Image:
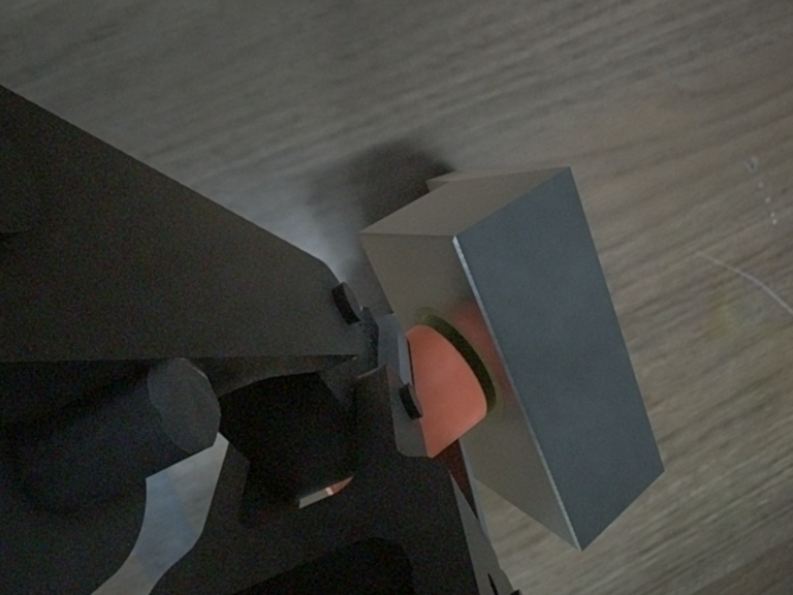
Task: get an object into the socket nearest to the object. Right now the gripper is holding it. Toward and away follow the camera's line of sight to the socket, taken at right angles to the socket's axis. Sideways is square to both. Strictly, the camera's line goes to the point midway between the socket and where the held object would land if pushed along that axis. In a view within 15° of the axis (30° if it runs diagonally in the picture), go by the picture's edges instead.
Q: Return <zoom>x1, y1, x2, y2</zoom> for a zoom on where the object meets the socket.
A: <zoom>350, 290, 520, 460</zoom>
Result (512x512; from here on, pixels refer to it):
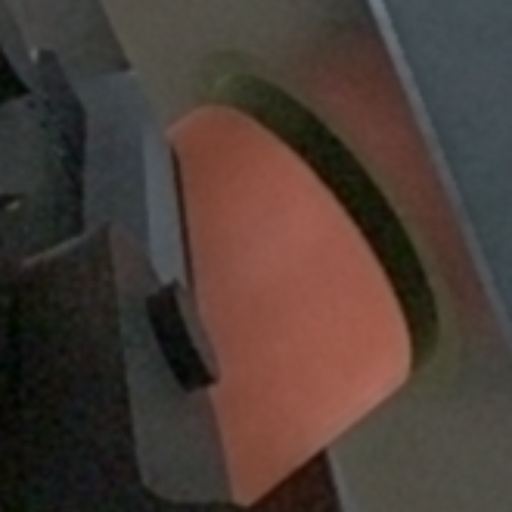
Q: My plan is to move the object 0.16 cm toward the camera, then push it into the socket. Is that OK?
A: Not yet. That move goes the wrong way. Move the object 0.16 cm away from the camera. Then guide it straight in.
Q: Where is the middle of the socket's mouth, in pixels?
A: (317, 223)
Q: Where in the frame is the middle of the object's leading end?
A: (297, 244)
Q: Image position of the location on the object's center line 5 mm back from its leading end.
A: (245, 283)
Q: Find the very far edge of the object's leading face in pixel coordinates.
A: (256, 273)
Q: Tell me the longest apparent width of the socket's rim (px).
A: 352 px
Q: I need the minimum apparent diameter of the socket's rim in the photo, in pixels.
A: 129 px
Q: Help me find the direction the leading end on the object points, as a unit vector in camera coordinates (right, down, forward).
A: [0.79, -0.52, 0.32]
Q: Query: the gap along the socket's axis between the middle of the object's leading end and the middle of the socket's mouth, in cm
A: 0.29 cm
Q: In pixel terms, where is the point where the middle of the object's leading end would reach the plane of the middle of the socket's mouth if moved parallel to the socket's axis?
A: (326, 223)
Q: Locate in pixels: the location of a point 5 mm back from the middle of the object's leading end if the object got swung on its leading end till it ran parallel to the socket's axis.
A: (245, 282)
